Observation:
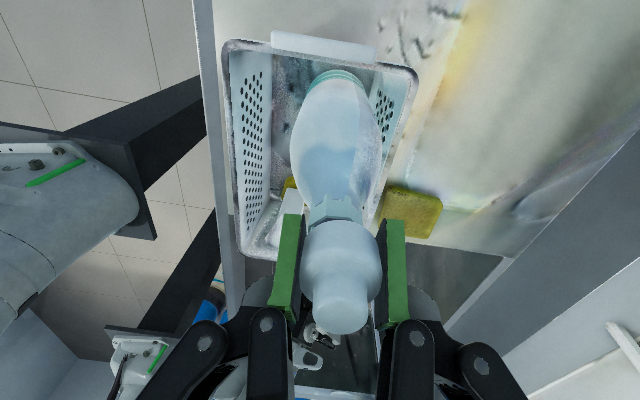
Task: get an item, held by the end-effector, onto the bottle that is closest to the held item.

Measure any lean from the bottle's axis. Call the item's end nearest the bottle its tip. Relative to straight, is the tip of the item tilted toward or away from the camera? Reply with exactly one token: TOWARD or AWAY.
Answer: AWAY
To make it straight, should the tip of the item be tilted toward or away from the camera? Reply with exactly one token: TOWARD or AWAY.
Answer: TOWARD
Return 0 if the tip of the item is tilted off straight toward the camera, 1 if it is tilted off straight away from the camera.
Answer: 1
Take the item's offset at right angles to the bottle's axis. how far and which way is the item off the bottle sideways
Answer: 2.3 mm right
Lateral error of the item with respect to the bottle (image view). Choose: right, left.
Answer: Right
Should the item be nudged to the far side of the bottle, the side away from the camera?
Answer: Yes
